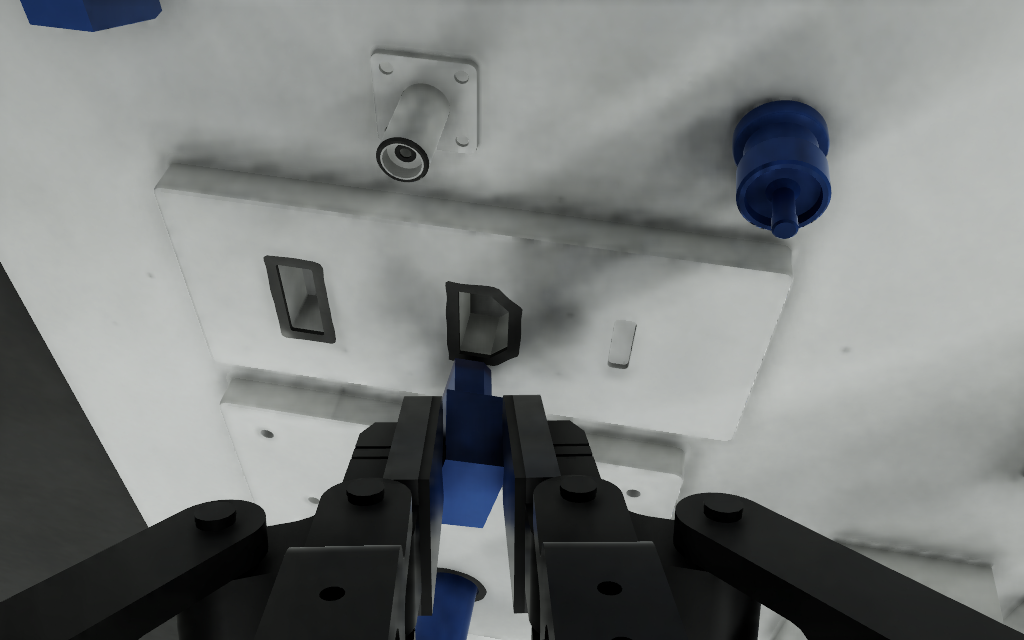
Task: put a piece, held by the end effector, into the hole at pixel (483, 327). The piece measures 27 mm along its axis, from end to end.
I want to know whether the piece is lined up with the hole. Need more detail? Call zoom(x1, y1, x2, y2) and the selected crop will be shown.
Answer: zoom(340, 270, 670, 600)
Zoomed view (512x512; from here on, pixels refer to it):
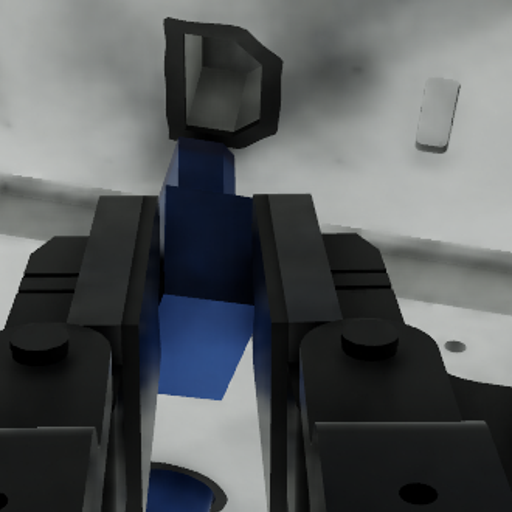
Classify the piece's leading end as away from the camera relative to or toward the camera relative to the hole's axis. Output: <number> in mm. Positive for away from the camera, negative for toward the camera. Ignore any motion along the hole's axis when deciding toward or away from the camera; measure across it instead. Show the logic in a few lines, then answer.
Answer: Leading end at x=194, y=181, hole at x=222, y=89
Gap along the axis ≈ 3.4 mm
Pushed straight in, it lands at x=199, y=161
Its miss has a component of 75.6 px away from the camera
Scale that way ≈ 4.8 px/mm
Offset = 75.6 / 4.8 = 15.8 mm
So: 15.8
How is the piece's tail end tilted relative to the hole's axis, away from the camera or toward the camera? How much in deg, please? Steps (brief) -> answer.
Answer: If it were straight, the piece would be seen about 53° from end-on
It's seen about 50° from end-on
Its tail end leans 53 - 50 = 3° toward the camera, so its leading end points away from the camera
So: toward, 3°
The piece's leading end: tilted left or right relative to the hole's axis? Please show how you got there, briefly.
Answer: Leading end at x=194, y=181
20 mm back along its center line: x=194, y=305
If it were straight, that would be at x=161, y=306
The difference has a component of 30.9 px right
At about 8.05 px/mm, that's 30.9 / 8.05 = 3.8 mm
Its tail end leans asin(3.8 / 20) = 11° that way, so its leading end points left
So: left
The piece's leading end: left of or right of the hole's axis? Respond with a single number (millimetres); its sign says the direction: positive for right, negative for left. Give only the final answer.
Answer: -0.5
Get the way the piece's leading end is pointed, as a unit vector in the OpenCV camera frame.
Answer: [-0.04, -0.71, 0.70]
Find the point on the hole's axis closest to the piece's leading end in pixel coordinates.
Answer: x=216, y=109
